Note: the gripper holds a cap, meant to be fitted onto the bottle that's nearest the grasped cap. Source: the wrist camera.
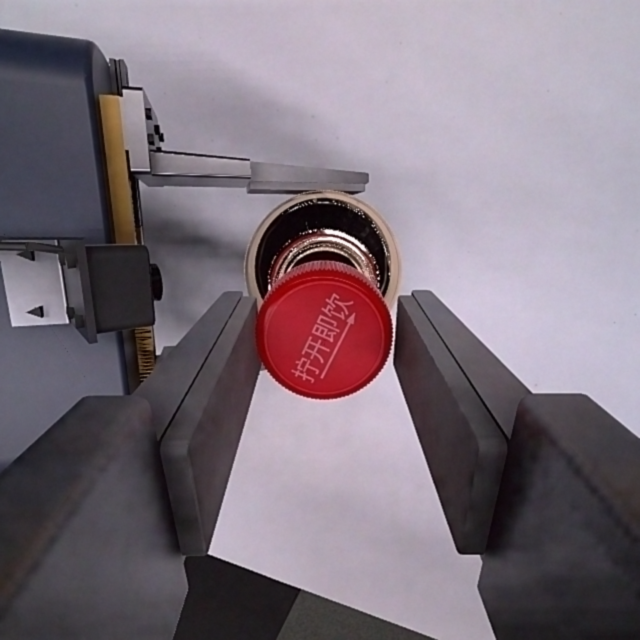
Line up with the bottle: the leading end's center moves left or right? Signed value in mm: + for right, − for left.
0.2

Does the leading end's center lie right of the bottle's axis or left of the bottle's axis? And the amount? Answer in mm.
Left, 0.2 mm

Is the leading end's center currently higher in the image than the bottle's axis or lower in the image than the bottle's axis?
Lower

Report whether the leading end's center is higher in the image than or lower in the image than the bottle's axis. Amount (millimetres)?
Lower, 6.0 mm

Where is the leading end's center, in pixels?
(323, 322)

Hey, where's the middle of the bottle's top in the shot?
(324, 294)

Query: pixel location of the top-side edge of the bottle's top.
(324, 242)

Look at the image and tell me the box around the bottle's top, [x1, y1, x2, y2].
[274, 243, 375, 343]

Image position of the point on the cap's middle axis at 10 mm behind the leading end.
(324, 336)

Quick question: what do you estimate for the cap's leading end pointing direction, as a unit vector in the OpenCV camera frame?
[0.00, -0.28, 0.96]

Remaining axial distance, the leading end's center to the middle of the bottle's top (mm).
Unclear from nearly end-on: roughly 3 to 14 mm. A side view would settle it.

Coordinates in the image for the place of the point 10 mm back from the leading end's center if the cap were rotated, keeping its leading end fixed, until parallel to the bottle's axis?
(323, 332)

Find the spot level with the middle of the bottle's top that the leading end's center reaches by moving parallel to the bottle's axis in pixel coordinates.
(323, 318)

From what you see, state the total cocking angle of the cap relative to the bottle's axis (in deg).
4°
